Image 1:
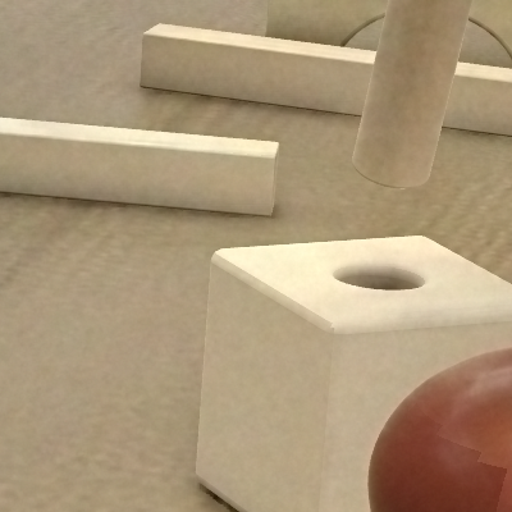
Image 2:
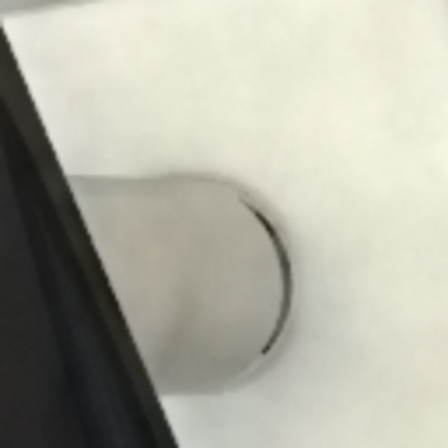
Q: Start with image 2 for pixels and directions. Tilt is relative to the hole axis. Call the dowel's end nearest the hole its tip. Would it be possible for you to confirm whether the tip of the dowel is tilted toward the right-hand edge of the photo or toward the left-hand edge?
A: It is tilted toward the right-hand edge.
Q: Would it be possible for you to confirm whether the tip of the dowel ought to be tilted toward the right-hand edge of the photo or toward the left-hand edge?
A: It ought to be tilted toward the left-hand edge.
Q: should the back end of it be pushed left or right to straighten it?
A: right
